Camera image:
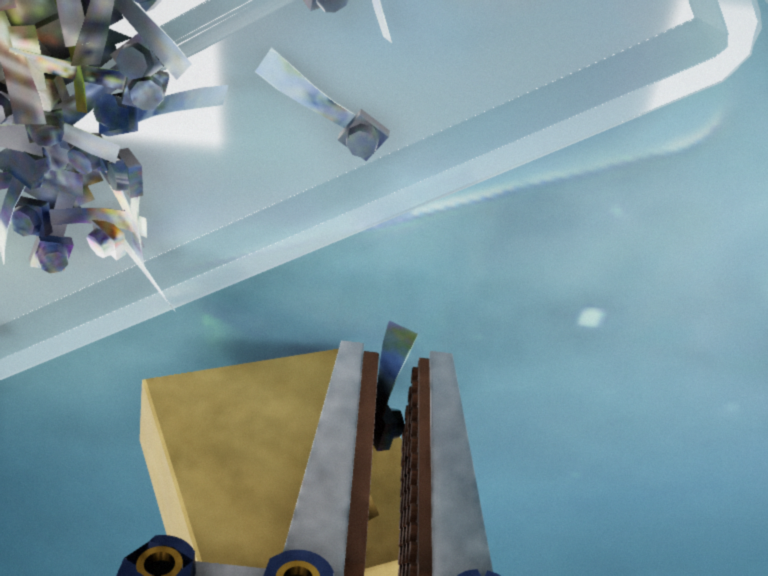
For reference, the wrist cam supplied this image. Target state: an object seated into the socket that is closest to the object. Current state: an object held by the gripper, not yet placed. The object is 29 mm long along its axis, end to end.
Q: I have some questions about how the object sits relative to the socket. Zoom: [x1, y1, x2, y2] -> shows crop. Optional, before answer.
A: [200, 266, 510, 576]
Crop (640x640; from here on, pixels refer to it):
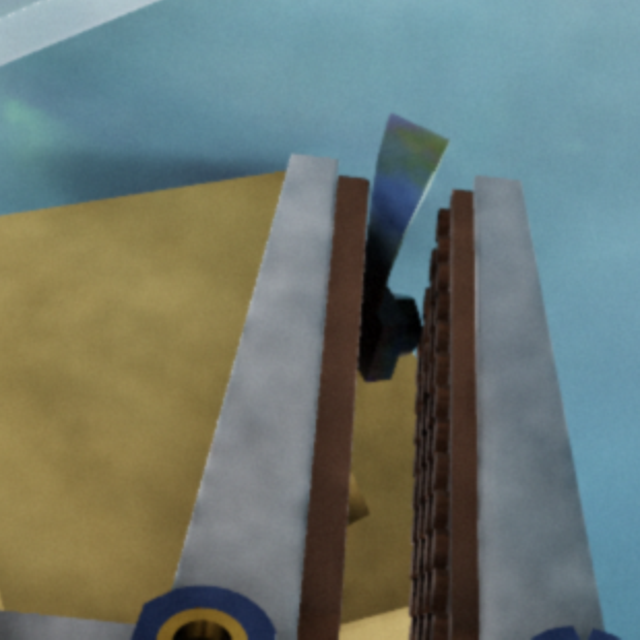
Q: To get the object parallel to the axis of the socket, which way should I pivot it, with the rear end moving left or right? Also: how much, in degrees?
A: 0°
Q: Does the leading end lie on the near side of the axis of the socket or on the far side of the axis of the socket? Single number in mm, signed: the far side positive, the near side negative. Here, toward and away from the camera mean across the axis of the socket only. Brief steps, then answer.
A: Leading end at x=374, y=353, socket at x=299, y=484
Gap along the axis ≈ 16.5 mm
Pushed straight in, it lands at x=343, y=457
Its miss has a component of 37.7 px to the far side
Scale that way ≈ 7.79 px/mm
Offset = 37.7 / 7.79 = 4.8 mm
Answer: +4.8
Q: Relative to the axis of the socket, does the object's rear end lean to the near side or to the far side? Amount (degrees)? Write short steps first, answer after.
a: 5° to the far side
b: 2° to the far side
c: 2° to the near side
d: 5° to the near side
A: If it were straight, the object would be seen about 42° from end-on
It's seen about 47° from end-on
Its rear end leans 47 - 42 = 5° to the far side, so its leading end points to the near side
Answer: a
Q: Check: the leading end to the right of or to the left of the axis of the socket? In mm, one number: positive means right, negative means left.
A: +3.7
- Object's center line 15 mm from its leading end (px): x=408, y=240
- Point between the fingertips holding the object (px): x=392, y=276
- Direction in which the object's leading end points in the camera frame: [-0.21, 0.80, 0.56]
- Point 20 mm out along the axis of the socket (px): x=334, y=355
